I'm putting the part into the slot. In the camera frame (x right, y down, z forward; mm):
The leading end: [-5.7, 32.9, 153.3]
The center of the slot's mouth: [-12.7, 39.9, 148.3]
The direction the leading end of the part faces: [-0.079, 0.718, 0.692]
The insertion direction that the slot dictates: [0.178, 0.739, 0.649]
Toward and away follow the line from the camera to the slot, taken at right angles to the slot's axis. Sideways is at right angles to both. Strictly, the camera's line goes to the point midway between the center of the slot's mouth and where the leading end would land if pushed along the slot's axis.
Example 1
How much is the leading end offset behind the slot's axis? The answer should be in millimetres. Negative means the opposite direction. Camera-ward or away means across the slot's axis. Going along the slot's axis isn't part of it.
+5.5
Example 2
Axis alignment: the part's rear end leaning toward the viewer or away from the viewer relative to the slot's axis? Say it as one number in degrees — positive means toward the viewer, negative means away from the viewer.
+7.6
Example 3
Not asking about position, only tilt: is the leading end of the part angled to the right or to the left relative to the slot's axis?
left
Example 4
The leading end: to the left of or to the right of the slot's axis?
right
